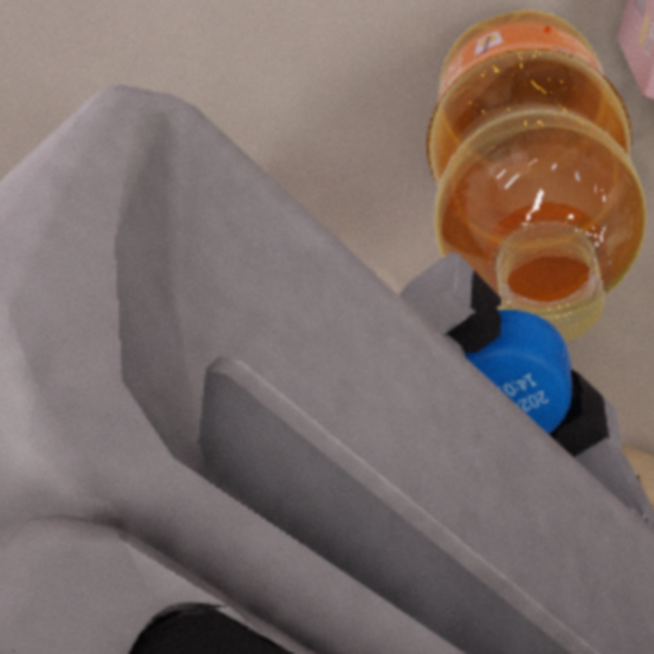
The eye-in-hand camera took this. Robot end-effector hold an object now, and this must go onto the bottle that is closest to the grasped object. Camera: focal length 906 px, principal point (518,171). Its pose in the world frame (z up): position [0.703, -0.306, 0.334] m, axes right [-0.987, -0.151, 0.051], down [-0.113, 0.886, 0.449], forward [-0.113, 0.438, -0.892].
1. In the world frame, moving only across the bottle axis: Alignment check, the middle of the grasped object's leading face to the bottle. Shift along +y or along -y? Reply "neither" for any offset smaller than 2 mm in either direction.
-y
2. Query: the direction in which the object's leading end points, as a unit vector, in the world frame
[-0.02, 0.00, -1.00]
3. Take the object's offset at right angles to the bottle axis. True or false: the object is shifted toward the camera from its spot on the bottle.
False
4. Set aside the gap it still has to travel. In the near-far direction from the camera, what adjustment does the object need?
Move it nearer the camera.
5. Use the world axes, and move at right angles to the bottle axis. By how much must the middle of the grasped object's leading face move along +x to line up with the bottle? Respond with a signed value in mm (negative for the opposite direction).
-10.6
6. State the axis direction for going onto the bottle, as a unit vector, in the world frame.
[0.00, 0.00, -1.00]
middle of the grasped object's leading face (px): (506,359)
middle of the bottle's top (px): (550,287)
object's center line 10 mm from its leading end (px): (507,388)
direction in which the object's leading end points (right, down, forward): [-0.03, -0.44, 0.90]
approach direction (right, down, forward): [-0.05, -0.45, 0.89]
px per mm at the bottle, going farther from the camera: 3.4
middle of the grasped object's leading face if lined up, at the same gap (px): (557,339)
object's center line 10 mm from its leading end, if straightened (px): (508,388)
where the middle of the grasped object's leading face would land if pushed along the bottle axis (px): (503,305)
